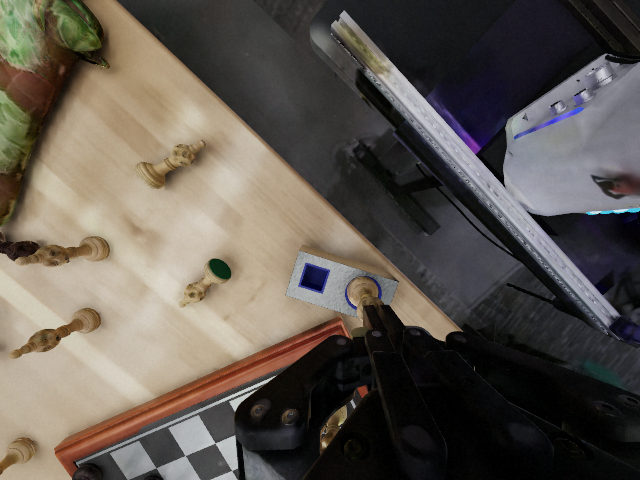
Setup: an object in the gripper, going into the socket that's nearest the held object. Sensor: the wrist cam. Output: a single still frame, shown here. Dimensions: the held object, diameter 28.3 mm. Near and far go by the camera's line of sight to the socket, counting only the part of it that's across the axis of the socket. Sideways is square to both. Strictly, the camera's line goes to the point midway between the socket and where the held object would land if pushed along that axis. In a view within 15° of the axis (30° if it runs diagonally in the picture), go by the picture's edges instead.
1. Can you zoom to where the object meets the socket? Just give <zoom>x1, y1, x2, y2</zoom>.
<zoom>310, 240, 410, 340</zoom>
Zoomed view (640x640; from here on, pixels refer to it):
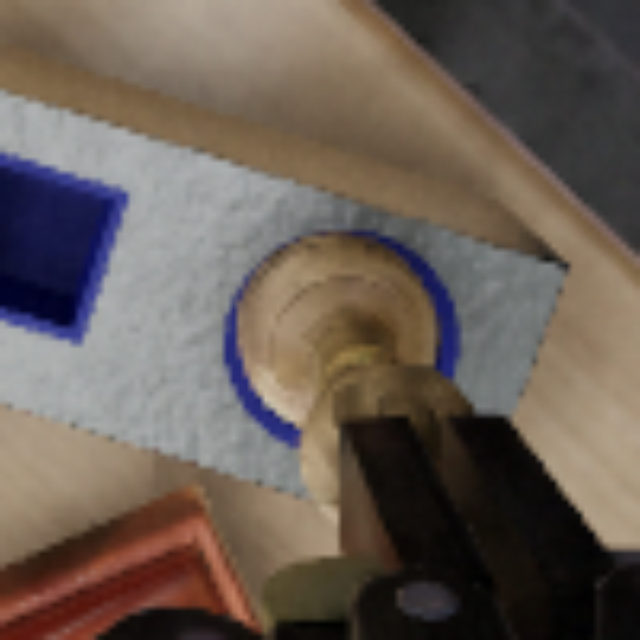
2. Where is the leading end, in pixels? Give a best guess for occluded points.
(332, 323)
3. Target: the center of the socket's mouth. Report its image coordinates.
(341, 343)
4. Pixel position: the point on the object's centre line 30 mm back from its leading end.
(372, 407)
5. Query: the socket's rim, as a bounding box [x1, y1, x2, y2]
[242, 247, 440, 437]
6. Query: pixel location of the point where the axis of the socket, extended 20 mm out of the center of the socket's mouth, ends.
(366, 396)
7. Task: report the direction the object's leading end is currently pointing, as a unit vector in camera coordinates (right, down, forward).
[0.01, -0.14, 0.99]
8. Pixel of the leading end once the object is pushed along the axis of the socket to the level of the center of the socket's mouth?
(330, 319)
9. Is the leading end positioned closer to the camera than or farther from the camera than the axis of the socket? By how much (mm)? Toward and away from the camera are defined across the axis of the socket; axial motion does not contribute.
closer, 4.0 mm
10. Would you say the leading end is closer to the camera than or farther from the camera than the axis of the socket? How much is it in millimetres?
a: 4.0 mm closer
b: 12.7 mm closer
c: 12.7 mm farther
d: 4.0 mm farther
a
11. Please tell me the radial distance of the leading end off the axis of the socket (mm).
4.0 mm
